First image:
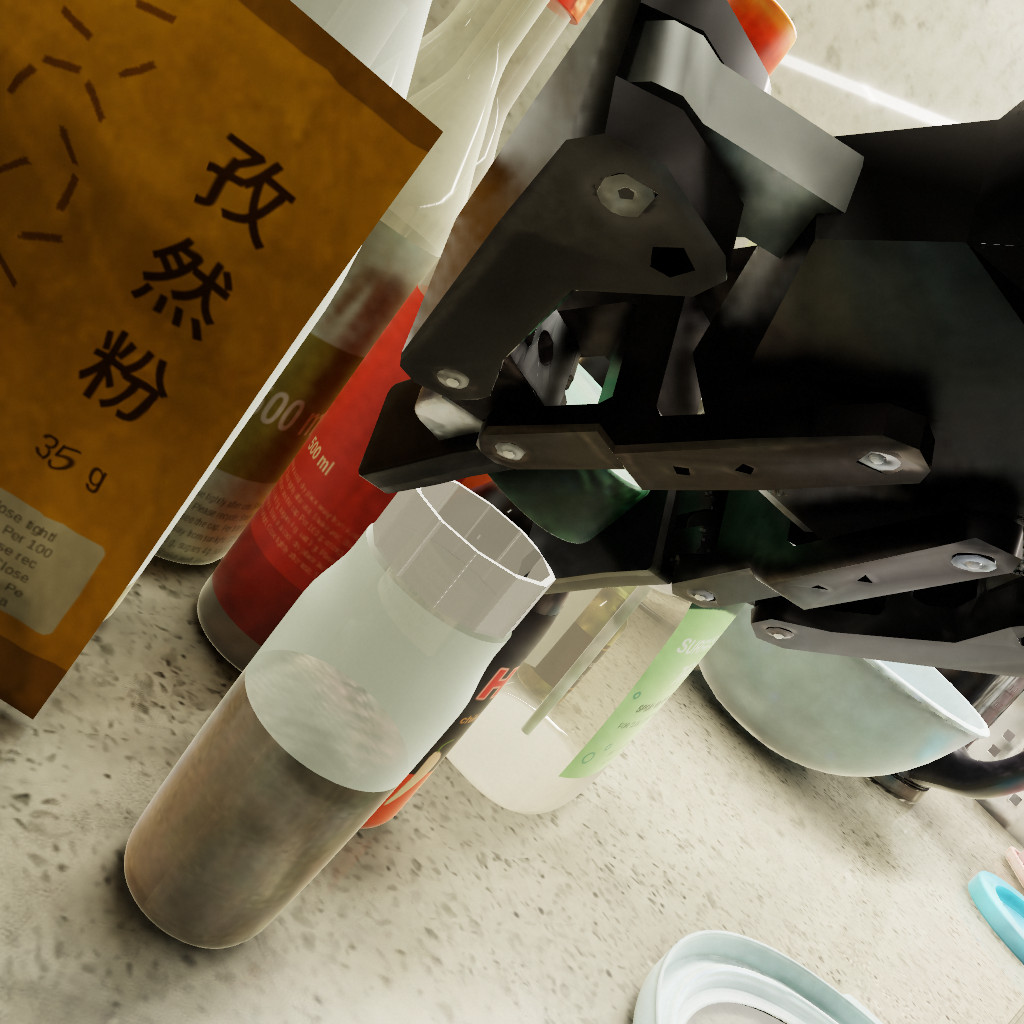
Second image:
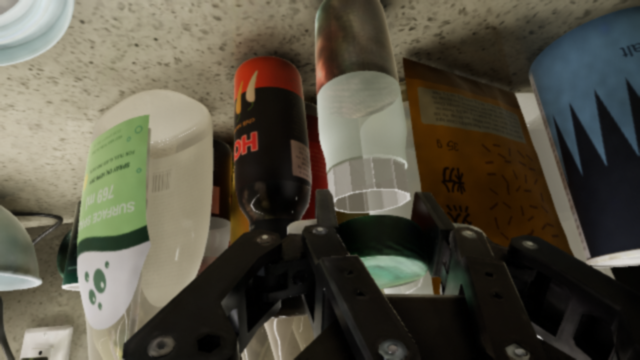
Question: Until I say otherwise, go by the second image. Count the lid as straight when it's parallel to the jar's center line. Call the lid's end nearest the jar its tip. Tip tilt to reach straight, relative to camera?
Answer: 14.2° toward the camera.
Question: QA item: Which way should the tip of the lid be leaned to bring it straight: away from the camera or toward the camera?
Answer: The tip should be leaned 14.2° toward the camera.
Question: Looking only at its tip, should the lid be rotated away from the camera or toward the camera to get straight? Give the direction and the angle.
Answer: Toward the camera, 14.2°
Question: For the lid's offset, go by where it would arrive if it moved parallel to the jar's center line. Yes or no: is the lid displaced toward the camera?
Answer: No
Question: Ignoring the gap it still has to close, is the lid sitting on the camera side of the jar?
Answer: No
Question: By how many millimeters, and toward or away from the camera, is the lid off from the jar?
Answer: 3 mm away from the camera.
